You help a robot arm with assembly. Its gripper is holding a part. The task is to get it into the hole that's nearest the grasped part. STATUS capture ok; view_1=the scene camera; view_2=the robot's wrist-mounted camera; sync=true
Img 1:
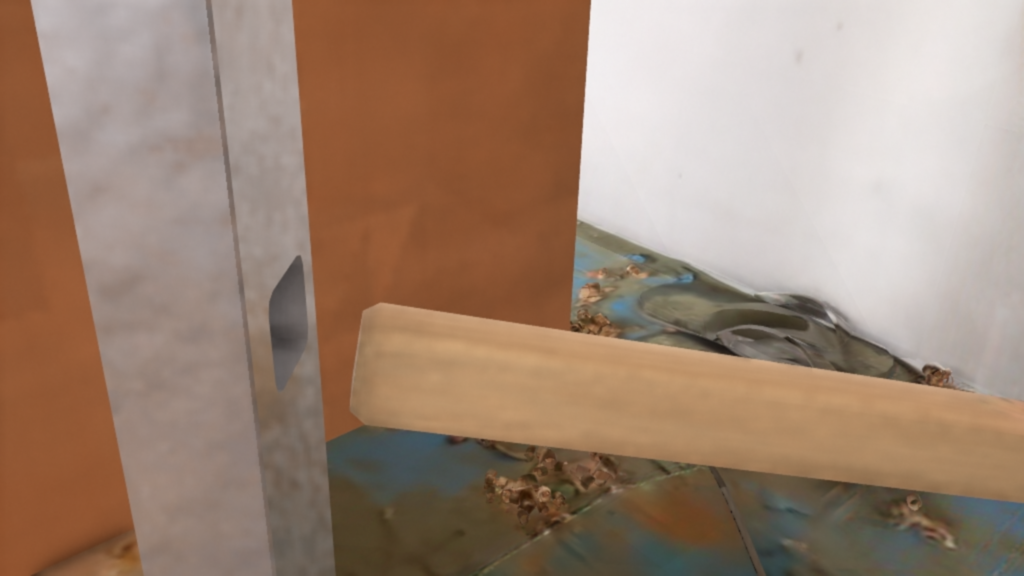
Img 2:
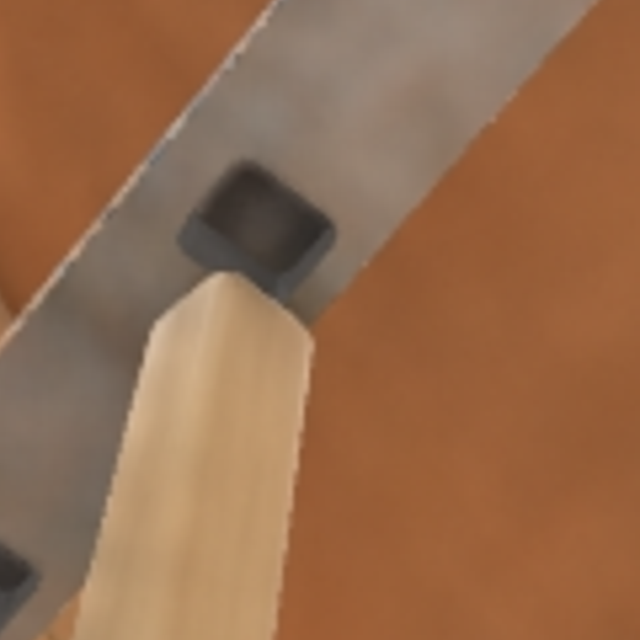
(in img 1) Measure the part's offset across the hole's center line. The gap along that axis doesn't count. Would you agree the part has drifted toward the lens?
No
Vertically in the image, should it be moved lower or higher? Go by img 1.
Higher
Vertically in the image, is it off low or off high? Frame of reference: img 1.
Low
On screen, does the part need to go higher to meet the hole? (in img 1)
Yes
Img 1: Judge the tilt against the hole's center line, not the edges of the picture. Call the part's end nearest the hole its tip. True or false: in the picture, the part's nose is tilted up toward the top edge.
True
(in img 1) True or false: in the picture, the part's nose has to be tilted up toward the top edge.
False
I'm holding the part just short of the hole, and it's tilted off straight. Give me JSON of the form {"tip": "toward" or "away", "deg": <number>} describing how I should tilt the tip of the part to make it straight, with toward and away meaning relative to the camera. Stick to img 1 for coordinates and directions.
{"tip": "away", "deg": 13.7}
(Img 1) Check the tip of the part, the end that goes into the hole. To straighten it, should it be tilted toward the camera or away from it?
Away from it
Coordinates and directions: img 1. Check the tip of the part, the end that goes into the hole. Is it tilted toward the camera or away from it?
Toward the camera
